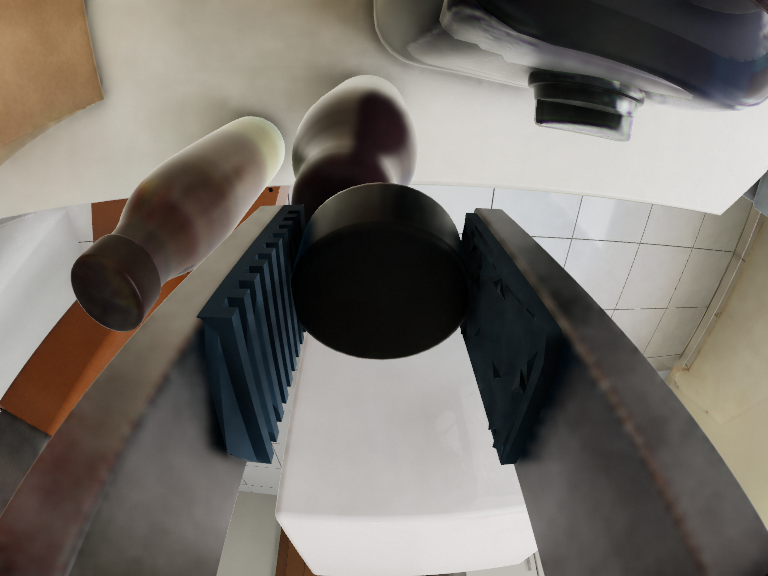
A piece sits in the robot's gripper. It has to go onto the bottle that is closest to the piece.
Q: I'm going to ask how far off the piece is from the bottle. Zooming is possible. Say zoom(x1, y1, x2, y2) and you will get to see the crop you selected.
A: zoom(230, 110, 490, 370)
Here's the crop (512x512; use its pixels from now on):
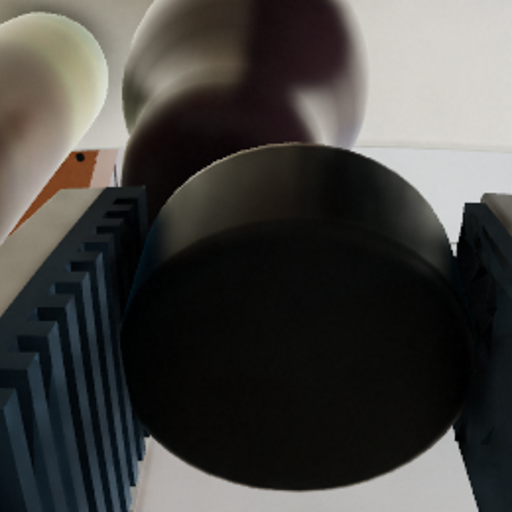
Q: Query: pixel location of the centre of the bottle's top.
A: (216, 206)
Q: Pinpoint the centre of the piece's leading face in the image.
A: (297, 281)
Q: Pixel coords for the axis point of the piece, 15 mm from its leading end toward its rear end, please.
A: (297, 385)
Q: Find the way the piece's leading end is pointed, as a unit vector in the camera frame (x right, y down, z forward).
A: [0.00, -0.66, 0.75]
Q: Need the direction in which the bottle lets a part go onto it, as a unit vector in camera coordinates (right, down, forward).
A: [-0.01, -0.57, 0.82]
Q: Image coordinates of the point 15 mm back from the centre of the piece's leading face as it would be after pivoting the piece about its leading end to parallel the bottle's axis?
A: (297, 370)
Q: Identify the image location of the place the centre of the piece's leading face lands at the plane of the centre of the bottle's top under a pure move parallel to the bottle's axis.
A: (297, 208)
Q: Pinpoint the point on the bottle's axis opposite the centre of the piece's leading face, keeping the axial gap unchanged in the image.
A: (200, 279)
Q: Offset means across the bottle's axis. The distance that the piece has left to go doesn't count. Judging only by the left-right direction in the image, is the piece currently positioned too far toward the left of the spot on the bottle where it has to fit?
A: No
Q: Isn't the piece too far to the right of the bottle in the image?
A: Yes
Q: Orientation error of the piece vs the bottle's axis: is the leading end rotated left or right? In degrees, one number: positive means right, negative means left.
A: -1
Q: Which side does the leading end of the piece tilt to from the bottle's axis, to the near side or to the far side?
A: Near side
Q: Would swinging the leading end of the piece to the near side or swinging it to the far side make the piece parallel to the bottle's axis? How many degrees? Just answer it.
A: Far side, 6°
